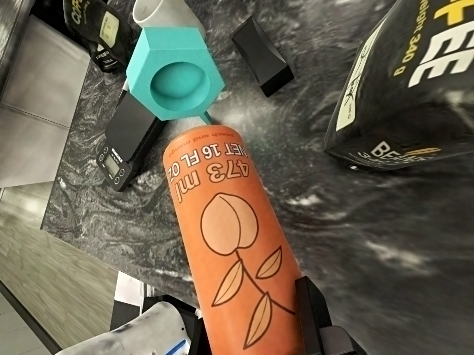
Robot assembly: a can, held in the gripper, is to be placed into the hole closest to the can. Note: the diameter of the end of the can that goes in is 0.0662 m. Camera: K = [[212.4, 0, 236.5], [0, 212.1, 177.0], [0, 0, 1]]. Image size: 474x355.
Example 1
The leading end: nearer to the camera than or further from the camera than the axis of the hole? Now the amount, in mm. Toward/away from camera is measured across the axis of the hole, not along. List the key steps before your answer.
Leading end at (201, 144), hole at (181, 89)
Gap along the axis ≈ 98.8 mm
Pushed straight in, it lands at (174, 68)
Its miss has a component of 21.8 px nearer to the camera
Scale that way ≈ 0.81 px/mm
Offset = 21.8 / 0.81 = 26.9 mm
Final answer: 26.9 mm nearer
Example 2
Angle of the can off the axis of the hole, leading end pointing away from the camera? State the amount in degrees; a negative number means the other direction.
-2
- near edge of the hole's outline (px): (172, 62)
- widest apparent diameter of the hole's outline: 60 px
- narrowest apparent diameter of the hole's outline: 49 px
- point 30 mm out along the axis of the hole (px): (187, 108)
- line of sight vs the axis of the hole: 41 degrees
